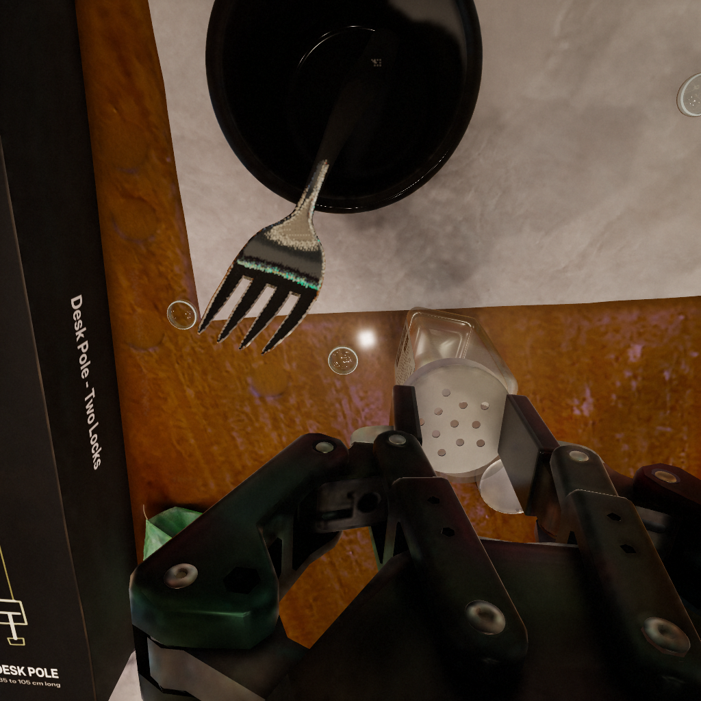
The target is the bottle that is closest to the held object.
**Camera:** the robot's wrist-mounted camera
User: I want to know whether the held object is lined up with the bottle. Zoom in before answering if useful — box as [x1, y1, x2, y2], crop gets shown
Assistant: [310, 270, 570, 530]
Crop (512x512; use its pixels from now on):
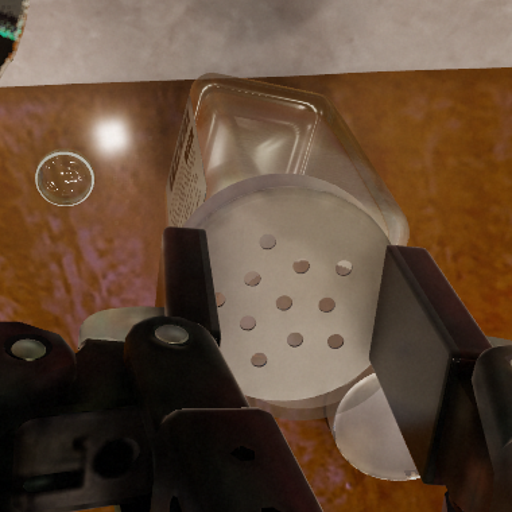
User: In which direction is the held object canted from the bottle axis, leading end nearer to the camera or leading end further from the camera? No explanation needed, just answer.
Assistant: Further
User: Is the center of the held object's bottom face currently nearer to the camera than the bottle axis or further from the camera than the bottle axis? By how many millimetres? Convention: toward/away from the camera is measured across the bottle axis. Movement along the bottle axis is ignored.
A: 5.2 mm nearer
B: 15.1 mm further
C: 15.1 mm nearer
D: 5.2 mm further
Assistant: C
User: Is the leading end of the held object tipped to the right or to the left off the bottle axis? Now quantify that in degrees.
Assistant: Left, 2°
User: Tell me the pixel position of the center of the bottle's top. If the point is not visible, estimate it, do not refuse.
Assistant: (304, 337)
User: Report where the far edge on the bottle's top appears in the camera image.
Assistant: (328, 417)
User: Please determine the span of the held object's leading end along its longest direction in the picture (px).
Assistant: 225 px
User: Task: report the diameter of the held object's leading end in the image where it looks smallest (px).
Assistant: 204 px
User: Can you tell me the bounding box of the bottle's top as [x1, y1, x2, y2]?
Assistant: [204, 247, 405, 420]
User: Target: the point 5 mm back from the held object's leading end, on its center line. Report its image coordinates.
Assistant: (282, 290)
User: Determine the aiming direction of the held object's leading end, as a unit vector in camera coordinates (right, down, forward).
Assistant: [0.05, -0.27, 0.96]
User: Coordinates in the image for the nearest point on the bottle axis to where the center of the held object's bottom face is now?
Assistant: (307, 345)
